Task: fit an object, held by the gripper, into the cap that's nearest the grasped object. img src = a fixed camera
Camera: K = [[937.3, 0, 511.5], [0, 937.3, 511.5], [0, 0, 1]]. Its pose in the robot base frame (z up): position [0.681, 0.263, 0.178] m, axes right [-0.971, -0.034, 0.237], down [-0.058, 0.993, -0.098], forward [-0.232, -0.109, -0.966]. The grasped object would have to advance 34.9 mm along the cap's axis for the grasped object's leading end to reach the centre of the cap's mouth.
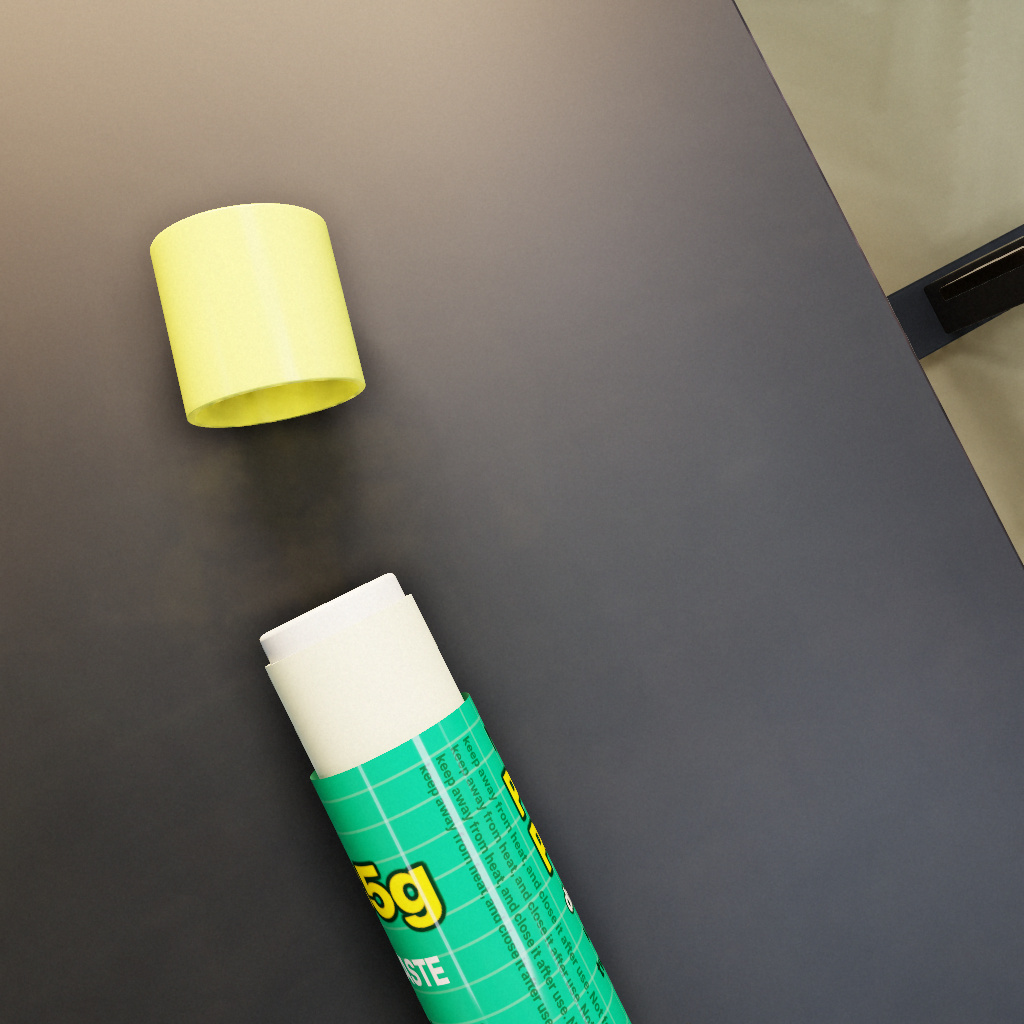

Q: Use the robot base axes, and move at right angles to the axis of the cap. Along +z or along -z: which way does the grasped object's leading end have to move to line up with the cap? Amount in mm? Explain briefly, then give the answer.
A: Move right ≈ -0.2 mm, along [-0.96, -0.28, 0.04]
Move to the far side ≈ -0.2 mm, along [-0.04, -0.01, -1.00]
z: -0.2 × 0.04 + -0.2 × -1.0 = 0.2 mm
Answer: +z, 0.2 mm
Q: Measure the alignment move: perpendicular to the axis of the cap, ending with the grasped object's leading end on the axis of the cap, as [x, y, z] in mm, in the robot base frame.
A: [0.2, 0.1, 0.2]
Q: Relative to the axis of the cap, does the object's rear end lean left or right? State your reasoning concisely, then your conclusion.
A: Leading end at (326, 603)
50 mm back along its center line: (457, 869)
If it were straight, that would be at (394, 894)
The difference has a component of 66.7 px right
At about 6.06 px/mm, that's 66.7 / 6.06 = 11.0 mm
Its rear end leans asin(11.0 / 50) = 13° that way, so its leading end points left
Answer: right
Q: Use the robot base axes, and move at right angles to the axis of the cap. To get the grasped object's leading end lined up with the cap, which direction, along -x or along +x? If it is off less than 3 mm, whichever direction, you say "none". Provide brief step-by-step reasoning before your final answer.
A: Move right ≈ -0.2 mm, along [-0.96, -0.28, 0.04]
Move to the far side ≈ -0.2 mm, along [-0.04, -0.01, -1.00]
x: -0.2 × -0.96 + -0.2 × -0.04 = 0.2 mm
Answer: none
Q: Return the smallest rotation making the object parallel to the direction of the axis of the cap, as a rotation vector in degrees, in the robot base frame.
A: [-1, 0, -13]
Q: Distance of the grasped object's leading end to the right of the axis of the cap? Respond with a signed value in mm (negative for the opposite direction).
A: 0.2
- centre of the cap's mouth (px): (278, 404)
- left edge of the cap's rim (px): (195, 420)
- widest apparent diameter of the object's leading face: 150 px
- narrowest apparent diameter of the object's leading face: 3 px
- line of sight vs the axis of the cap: 78°
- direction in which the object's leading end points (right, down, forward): [-0.44, -0.90, 0.01]
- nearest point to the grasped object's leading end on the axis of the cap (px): (325, 603)
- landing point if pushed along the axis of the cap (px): (279, 404)
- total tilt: 13°
